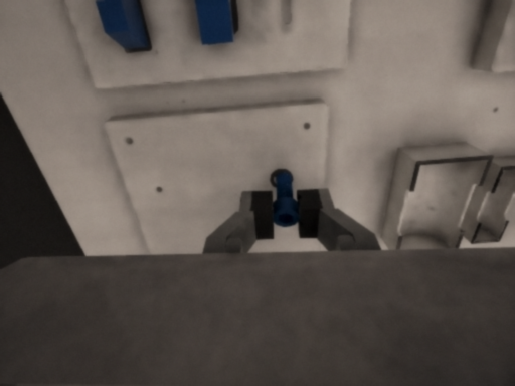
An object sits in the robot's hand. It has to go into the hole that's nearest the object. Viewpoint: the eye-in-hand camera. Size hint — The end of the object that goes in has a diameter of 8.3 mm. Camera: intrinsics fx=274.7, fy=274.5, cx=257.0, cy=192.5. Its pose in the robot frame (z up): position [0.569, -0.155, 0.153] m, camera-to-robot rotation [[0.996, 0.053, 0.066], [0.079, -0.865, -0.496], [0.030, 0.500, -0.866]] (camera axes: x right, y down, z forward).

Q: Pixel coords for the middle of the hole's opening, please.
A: (281,178)

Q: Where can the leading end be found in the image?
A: (283,177)

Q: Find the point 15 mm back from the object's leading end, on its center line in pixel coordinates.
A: (284,197)

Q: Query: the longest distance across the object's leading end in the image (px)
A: 16

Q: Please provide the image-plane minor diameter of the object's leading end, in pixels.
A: 12

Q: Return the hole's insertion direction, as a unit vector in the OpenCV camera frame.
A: [-0.03, -0.50, 0.87]

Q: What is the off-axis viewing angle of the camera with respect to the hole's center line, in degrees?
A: 28

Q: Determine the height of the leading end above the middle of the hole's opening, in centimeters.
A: 0.5

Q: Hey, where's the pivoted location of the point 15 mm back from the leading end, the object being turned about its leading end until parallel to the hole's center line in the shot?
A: (286,191)

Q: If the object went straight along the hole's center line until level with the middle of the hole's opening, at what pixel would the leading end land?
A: (282,172)

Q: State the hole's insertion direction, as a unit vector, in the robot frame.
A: [0.00, 0.00, -1.00]

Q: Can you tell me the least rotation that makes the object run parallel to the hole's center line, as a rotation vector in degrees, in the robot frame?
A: [-15, 3, 0]

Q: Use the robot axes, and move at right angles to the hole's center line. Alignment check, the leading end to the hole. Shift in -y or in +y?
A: -y

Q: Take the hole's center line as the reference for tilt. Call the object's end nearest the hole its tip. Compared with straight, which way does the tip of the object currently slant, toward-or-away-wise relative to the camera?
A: Toward the camera

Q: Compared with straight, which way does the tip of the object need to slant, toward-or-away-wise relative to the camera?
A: Away from the camera

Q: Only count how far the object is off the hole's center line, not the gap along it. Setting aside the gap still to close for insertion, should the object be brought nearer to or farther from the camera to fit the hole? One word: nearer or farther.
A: farther

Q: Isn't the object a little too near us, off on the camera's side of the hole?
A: Yes

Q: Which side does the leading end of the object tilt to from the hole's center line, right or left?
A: Right

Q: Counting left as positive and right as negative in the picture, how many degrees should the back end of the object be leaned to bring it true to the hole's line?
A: -7°
